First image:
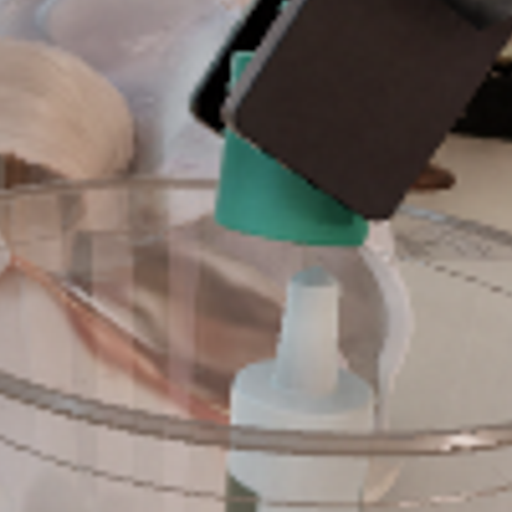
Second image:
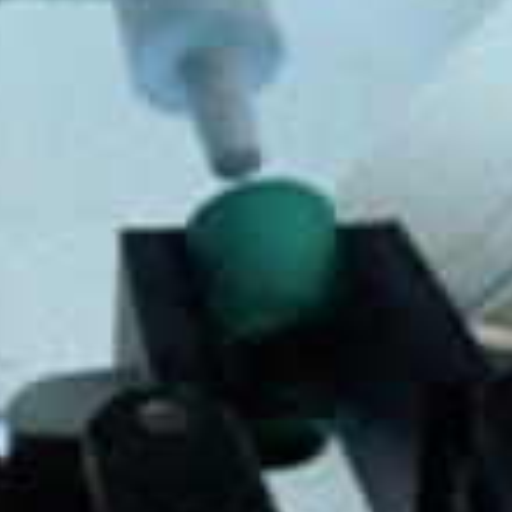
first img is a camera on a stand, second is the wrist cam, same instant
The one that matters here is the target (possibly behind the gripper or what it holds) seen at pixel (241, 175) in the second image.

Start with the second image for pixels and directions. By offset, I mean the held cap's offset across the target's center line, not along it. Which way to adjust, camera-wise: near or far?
Near.
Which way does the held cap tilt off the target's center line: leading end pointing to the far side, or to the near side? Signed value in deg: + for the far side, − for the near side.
8
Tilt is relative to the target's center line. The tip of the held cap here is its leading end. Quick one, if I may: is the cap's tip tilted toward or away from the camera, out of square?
Away
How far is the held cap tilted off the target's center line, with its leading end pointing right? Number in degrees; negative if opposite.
7
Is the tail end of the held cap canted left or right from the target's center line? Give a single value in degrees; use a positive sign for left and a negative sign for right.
7
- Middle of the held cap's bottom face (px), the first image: [288, 236]
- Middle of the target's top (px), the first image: [316, 269]
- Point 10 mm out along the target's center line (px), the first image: [325, 191]
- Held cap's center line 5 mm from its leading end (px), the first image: [295, 195]
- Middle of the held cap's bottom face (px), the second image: [256, 232]
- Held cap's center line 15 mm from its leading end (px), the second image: [269, 342]
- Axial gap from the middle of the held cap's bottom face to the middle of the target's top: 4.6 mm
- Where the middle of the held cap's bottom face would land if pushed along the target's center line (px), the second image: [246, 199]
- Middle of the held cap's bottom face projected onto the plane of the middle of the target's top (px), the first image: [284, 271]
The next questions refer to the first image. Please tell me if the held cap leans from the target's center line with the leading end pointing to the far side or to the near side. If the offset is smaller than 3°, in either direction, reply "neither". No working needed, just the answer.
Near side
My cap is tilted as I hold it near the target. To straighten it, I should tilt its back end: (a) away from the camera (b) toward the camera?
b
